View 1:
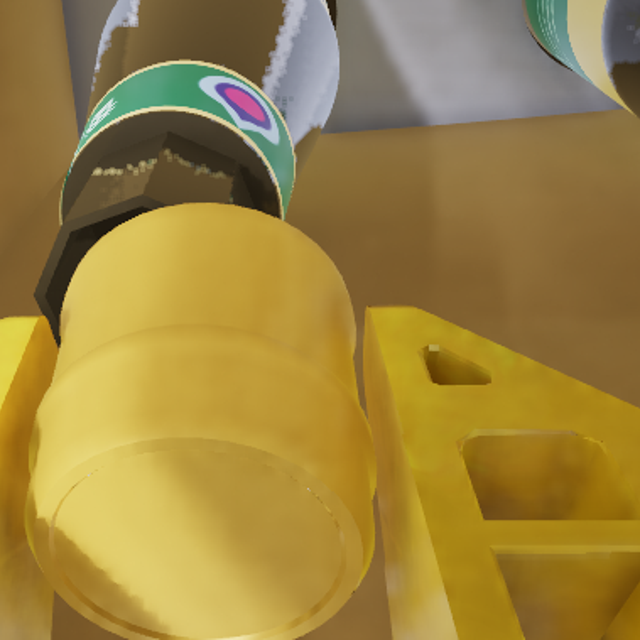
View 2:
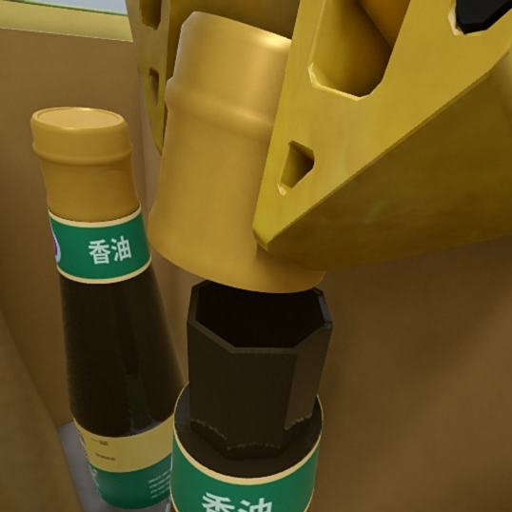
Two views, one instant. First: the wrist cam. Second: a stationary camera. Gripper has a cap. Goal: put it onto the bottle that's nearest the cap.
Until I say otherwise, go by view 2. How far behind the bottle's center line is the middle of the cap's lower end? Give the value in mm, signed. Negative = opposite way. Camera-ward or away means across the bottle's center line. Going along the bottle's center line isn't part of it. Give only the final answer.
7
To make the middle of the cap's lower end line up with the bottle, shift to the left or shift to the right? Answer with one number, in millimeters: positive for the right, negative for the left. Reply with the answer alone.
5
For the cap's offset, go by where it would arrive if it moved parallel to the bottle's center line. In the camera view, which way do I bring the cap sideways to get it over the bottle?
To the right
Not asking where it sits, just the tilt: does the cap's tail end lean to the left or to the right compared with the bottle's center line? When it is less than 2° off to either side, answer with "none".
right
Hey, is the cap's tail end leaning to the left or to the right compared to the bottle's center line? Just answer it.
right
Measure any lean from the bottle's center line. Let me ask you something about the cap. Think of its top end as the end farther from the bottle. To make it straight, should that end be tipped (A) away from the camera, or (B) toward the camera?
B
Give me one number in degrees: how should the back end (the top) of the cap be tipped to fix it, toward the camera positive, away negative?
+8°
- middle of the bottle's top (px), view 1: [141, 302]
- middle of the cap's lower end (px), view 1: [205, 324]
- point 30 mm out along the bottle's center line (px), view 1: [101, 423]
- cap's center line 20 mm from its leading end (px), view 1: [199, 445]
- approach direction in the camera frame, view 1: [0.18, -0.38, 0.91]
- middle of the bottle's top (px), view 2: [261, 305]
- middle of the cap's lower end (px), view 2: [240, 248]
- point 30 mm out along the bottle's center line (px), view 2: [276, 142]
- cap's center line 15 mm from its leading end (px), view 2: [259, 171]
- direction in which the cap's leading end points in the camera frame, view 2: [-0.30, 0.85, 0.44]
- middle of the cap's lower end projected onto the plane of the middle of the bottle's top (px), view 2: [238, 281]
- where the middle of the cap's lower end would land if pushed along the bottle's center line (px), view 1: [210, 298]
